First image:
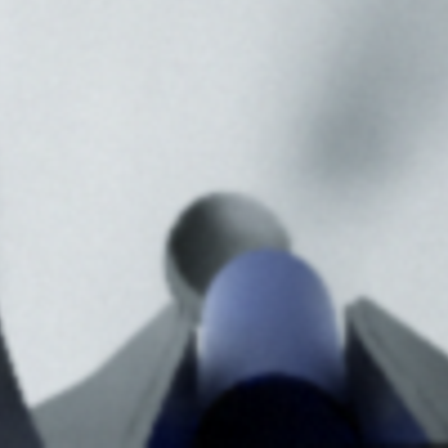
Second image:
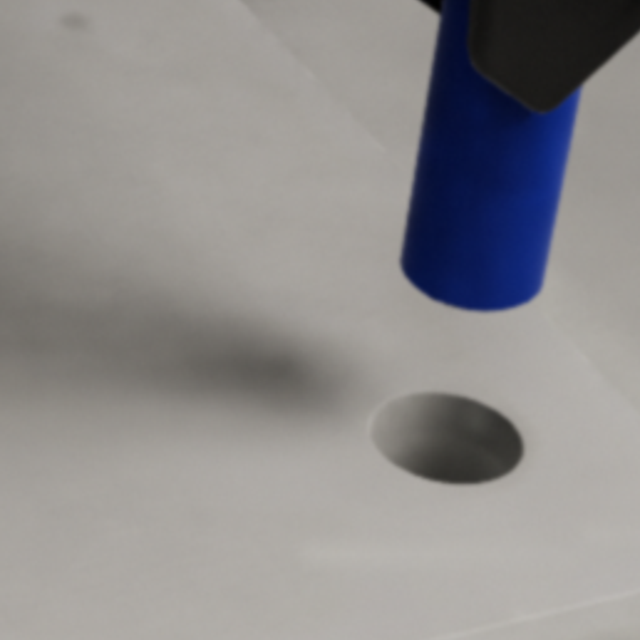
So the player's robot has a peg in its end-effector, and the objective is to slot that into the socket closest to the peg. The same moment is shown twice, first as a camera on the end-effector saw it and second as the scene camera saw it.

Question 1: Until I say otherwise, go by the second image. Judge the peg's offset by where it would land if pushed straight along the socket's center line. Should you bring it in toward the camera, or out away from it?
In toward the camera
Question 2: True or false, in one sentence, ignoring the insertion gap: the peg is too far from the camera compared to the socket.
True, it is too far from the camera.
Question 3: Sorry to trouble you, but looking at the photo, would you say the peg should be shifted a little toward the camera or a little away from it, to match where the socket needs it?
toward
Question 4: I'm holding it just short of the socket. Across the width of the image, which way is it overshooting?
To the left.
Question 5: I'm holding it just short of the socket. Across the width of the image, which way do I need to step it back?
To the right.
